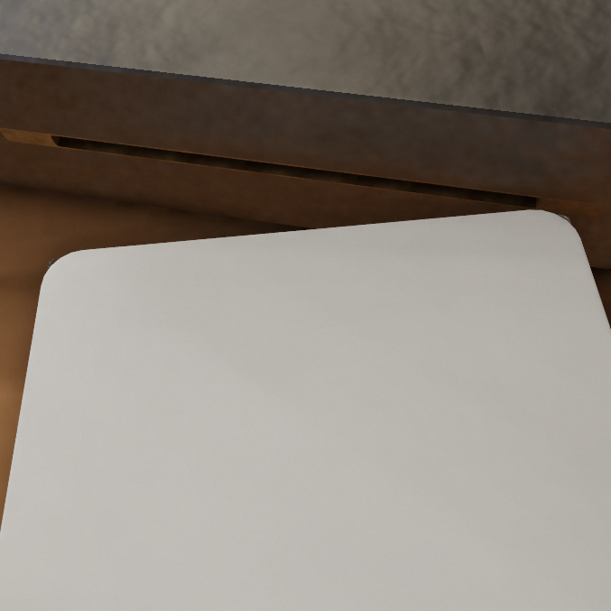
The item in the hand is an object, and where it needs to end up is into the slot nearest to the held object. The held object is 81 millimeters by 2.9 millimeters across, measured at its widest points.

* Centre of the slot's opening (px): (286, 170)
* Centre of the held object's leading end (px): (299, 234)
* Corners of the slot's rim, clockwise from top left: (49, 135), (544, 198), (536, 208), (57, 146)
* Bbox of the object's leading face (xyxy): [63, 206, 549, 259]
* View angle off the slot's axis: 61°
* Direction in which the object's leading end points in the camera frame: [-0.03, -0.86, 0.50]
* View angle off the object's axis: 57°
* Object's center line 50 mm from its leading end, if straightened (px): (239, 586)
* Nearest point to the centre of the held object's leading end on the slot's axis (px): (274, 235)
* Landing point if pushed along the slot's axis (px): (310, 167)

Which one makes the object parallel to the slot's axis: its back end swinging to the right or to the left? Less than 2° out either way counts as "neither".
Left

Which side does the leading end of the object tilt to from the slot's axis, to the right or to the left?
Left

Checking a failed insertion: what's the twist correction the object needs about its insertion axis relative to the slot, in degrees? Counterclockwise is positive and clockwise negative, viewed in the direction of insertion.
-4°

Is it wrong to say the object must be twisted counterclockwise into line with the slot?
Yes

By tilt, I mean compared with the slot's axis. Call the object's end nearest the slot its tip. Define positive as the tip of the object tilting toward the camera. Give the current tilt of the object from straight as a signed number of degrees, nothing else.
-11

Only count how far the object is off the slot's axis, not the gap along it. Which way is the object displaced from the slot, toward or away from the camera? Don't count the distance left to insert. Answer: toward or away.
toward

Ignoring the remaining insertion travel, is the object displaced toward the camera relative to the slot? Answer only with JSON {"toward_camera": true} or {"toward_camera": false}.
{"toward_camera": true}
